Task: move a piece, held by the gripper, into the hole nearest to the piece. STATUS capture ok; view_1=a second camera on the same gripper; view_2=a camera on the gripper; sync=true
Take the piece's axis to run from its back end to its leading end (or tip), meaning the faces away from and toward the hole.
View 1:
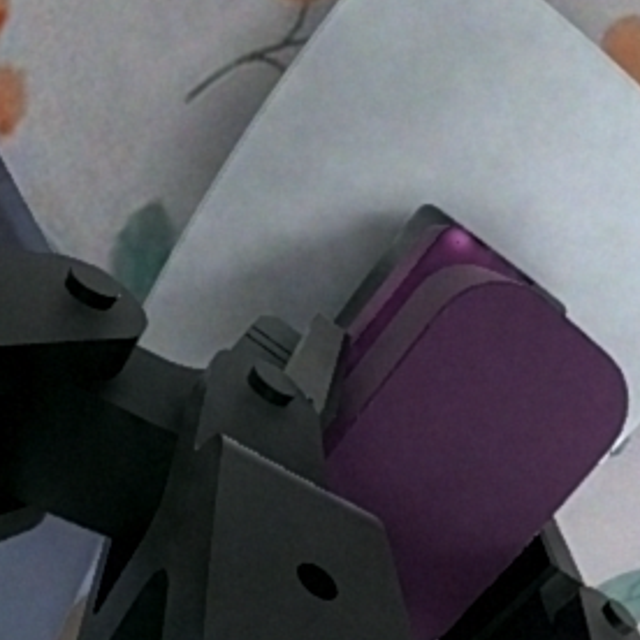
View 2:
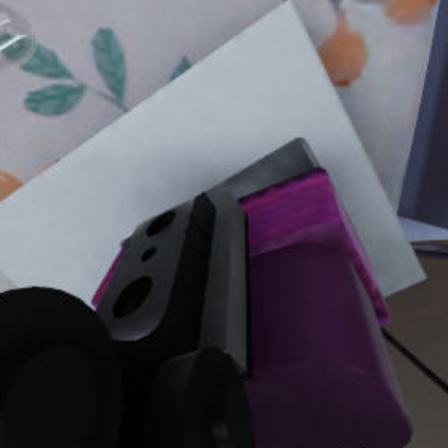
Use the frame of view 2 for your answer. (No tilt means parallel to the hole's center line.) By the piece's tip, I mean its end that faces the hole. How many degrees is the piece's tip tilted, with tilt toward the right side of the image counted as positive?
8°

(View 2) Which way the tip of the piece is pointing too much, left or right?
It points too much to the right.

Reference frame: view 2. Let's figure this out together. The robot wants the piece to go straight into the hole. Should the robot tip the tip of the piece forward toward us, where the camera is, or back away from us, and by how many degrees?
Back away from us, 9 degrees.

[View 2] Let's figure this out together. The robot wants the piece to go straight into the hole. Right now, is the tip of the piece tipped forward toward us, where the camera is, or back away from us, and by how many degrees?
Forward toward us, 9 degrees.

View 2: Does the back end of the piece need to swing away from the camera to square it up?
No

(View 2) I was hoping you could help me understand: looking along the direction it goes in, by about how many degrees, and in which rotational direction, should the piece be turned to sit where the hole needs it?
2° counterclockwise

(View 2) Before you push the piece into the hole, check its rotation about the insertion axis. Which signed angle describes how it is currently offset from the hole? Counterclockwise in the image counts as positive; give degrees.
-2°
